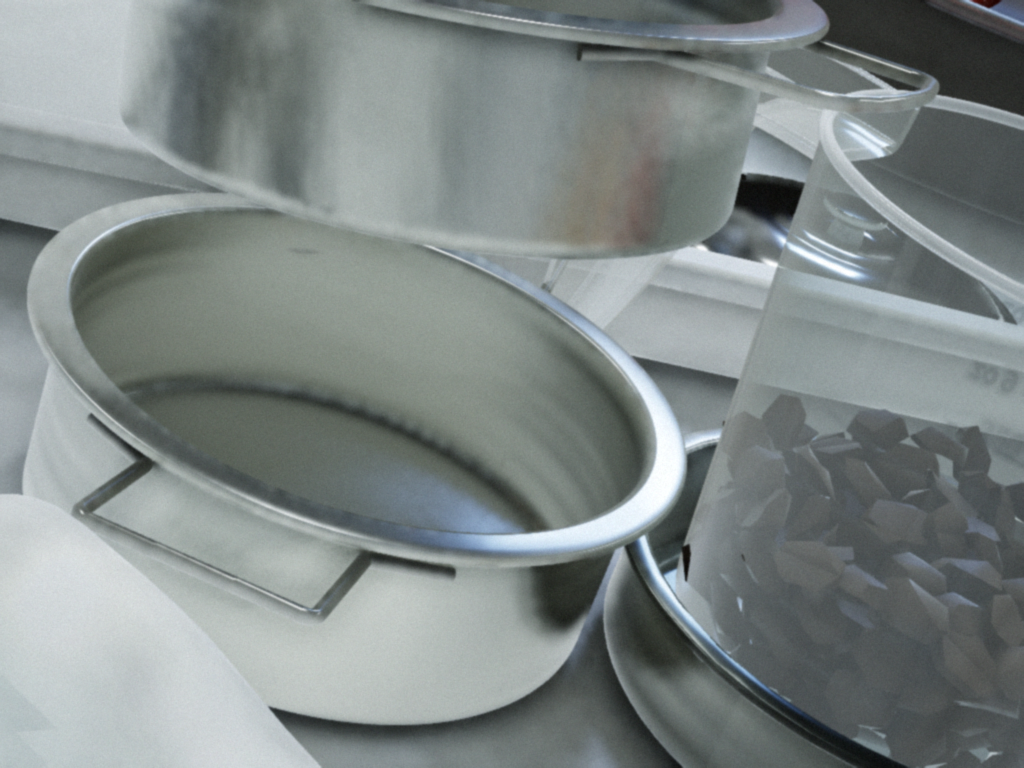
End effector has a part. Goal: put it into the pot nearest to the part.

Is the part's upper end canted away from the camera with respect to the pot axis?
yes
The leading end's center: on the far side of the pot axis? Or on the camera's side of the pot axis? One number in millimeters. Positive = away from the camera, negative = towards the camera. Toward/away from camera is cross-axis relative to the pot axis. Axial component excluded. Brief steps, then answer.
Leading end at (427, 159), pot at (370, 352)
Gap along the axis ≈ 31.3 mm
Pushed straight in, it lands at (363, 351)
Its miss has a component of 1.4 px towards the camera
Scale that way ≈ 3.12 px/mm
Offset = 1.4 / 3.12 = 0.4 mm
So: -0.4
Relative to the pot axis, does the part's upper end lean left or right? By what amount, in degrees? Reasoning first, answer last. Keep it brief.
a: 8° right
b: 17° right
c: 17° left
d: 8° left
Leading end at (427, 159)
20 mm back along its center line: (452, 16)
If it were straight, that would be at (471, 26)
The difference has a component of 21.3 px left
At about 7.5 px/mm, that's 21.3 / 7.5 = 2.8 mm
Its upper end leans asin(2.8 / 20) = 8° that way, so its leading end points right
So: d
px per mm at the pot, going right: 6.9
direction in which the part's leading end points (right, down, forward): [-0.18, 0.92, 0.35]
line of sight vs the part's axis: 75°
